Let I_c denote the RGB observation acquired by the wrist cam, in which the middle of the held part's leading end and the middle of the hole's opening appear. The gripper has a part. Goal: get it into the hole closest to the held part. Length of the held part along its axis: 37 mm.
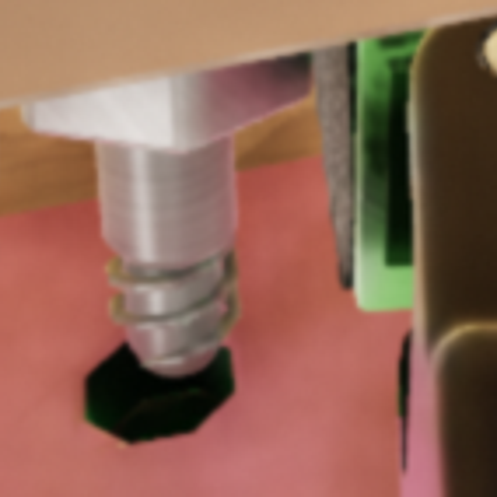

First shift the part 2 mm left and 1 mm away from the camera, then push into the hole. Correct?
No. Tilt the part's back end 8.7 degrees left and 5.7 degrees towards the camera, pivoting on its leading end. Then make that move, and slide it straight in.
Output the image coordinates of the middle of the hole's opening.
[157, 377]
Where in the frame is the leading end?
[177, 357]
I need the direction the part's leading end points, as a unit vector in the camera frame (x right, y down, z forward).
[0.03, 0.93, 0.36]
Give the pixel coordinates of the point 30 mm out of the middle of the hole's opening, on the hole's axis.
[73, 49]
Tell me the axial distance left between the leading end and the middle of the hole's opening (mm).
2
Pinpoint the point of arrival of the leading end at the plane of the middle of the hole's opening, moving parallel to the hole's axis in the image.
[182, 376]
